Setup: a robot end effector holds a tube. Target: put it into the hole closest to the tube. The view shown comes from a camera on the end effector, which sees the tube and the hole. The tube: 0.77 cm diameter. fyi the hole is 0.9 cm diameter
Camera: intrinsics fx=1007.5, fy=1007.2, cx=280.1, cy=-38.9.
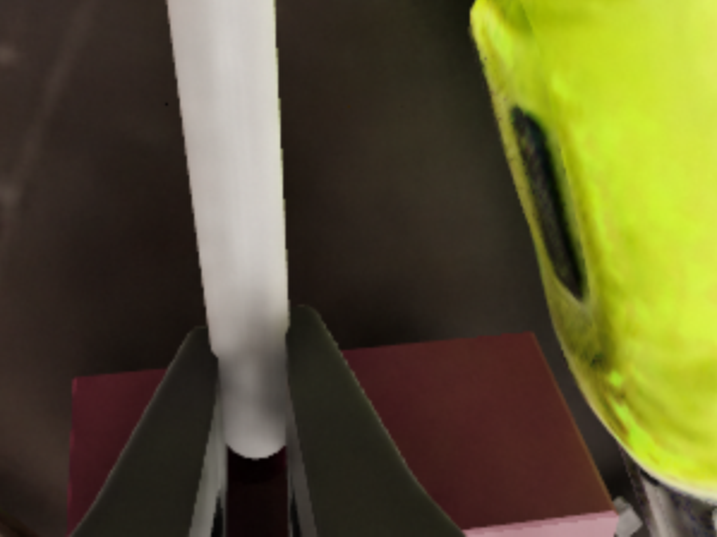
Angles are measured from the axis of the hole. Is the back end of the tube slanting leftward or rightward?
It slants leftward.
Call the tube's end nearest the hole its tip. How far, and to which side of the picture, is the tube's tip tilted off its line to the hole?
3° to the right
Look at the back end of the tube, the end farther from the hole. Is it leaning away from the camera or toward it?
Toward it
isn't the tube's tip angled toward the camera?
no
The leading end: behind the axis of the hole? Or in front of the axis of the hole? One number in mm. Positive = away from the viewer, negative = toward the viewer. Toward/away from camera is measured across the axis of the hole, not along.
-2
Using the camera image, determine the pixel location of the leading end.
(257, 422)
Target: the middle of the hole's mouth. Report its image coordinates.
(251, 446)
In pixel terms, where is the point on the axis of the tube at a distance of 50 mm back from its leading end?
(226, 73)
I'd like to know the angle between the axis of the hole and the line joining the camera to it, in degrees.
37 deg
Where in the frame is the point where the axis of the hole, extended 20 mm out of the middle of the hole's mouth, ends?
(253, 315)
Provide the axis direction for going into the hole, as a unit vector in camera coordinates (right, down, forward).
[-0.02, 0.89, 0.46]
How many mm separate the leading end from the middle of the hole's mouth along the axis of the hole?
6 mm
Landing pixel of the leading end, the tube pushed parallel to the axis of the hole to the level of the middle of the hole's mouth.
(256, 460)
